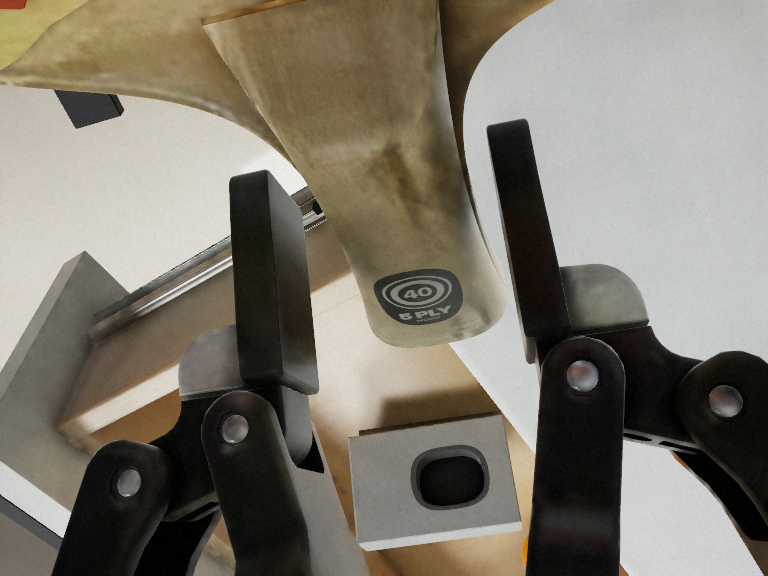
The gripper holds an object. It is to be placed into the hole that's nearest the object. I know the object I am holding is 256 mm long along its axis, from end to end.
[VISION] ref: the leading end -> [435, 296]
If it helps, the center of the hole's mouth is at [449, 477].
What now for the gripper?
Move the object 23 mm left and 16 mm up in the image. Then slide it straight in.
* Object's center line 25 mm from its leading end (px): [420, 249]
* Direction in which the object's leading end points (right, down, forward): [0.18, 0.39, 0.90]
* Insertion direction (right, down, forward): [0.17, 0.42, 0.89]
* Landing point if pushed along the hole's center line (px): [491, 503]
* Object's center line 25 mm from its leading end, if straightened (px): [422, 247]
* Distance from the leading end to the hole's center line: 28 mm
